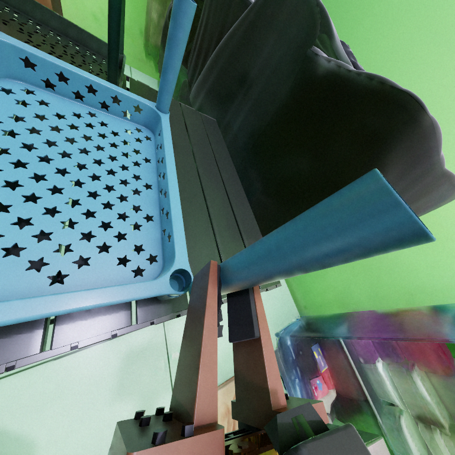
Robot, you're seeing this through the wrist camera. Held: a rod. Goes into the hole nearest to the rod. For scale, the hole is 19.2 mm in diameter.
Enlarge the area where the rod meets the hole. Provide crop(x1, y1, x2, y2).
crop(150, 210, 260, 320)
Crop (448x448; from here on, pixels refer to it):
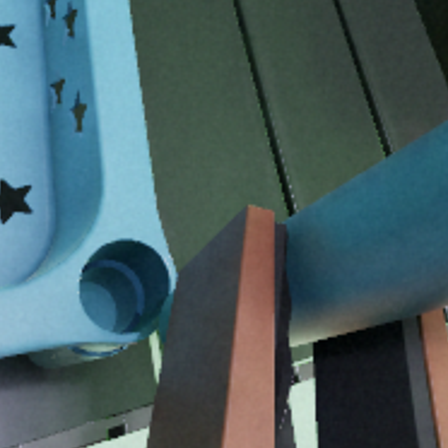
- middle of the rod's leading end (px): (196, 324)
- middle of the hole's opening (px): (126, 284)
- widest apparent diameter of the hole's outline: 95 px
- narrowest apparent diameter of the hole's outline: 90 px
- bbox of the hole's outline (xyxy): [79, 239, 170, 333]
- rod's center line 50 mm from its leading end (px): (325, 269)
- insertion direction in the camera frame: [-0.52, 0.46, 0.71]
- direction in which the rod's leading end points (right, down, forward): [-0.53, 0.46, 0.71]
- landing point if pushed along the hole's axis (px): (188, 328)
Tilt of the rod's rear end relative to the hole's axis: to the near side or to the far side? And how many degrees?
0°
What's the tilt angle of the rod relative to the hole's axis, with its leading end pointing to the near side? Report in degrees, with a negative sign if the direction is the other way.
0
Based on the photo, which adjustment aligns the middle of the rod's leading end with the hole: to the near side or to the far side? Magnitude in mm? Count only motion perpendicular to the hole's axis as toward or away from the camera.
near side, 7.9 mm
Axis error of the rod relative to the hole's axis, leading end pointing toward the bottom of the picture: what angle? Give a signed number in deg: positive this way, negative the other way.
-1
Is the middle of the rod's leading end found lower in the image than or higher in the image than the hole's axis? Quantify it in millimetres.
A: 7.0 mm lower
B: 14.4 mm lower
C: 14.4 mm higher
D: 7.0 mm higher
B
